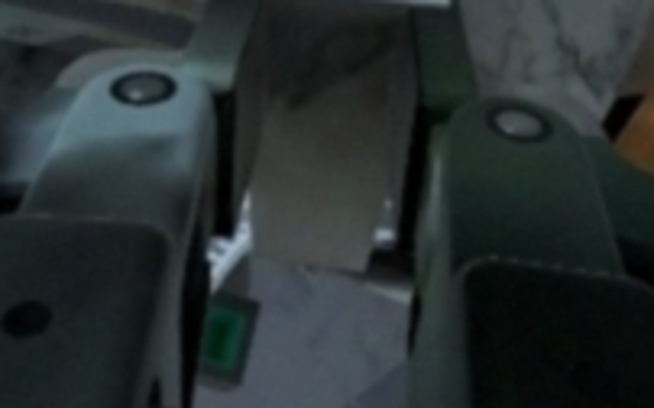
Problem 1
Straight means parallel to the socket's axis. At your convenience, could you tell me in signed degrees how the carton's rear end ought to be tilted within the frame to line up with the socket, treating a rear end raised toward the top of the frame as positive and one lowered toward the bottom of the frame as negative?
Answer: -3°

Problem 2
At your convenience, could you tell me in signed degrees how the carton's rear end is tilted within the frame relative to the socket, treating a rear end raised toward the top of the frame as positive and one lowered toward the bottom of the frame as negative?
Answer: +3°

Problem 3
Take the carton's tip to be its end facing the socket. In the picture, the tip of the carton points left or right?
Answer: right

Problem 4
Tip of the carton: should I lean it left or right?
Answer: Left.

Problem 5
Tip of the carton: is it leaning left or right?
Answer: Right.

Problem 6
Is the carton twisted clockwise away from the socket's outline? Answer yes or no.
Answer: No

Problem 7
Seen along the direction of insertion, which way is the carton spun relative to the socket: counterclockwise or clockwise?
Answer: It's spun counterclockwise.

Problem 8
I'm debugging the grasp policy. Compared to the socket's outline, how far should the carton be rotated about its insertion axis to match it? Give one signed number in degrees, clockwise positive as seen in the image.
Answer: 5°
